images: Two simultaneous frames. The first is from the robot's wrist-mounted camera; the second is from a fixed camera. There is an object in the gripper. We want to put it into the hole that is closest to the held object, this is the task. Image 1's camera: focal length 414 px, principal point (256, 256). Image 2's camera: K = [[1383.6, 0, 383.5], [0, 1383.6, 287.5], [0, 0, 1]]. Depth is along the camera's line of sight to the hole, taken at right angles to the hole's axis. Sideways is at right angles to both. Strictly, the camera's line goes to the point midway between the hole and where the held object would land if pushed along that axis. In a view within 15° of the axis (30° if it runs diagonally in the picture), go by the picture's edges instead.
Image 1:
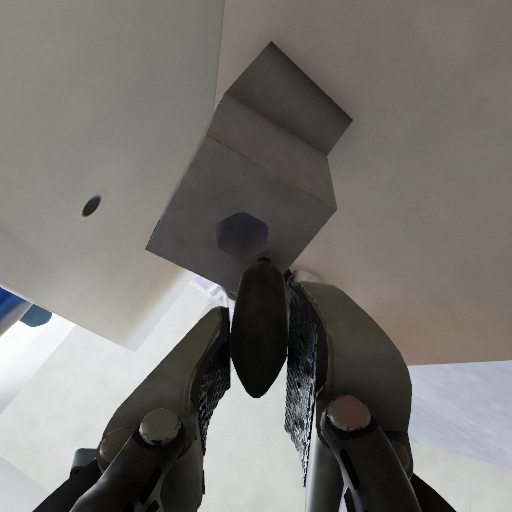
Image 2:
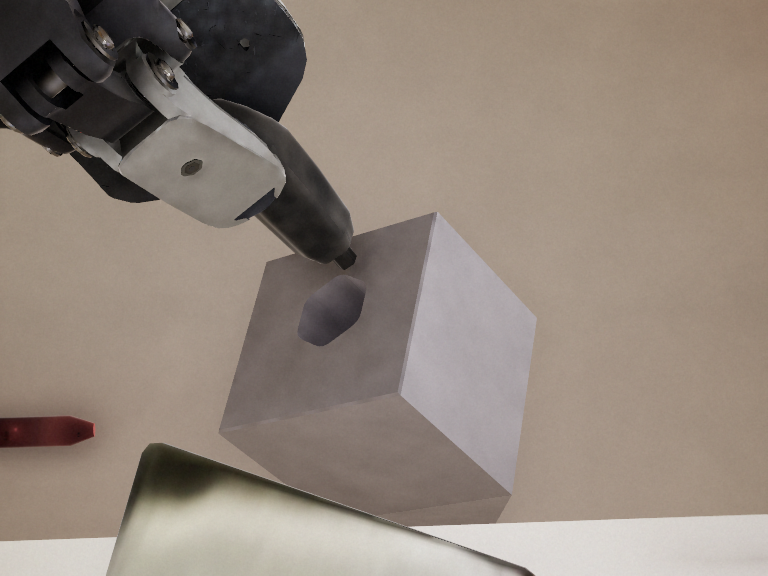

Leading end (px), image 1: (263, 262)
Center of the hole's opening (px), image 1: (242, 236)
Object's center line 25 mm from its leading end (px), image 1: (260, 310)
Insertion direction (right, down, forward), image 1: [0.06, -0.59, 0.81]
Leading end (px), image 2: (347, 261)
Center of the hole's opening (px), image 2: (331, 309)
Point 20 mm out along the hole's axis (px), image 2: (281, 263)
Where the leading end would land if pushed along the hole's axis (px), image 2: (353, 267)
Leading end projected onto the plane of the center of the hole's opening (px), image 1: (264, 257)

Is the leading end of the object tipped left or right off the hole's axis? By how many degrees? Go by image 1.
1° left

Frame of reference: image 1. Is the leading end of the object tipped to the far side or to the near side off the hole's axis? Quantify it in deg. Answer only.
4° to the near side

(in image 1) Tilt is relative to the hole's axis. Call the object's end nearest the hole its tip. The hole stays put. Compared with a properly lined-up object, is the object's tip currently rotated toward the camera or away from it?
The tip is rotated 4° toward the camera.

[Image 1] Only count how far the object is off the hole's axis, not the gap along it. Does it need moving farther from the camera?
No.

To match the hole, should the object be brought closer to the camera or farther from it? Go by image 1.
Closer
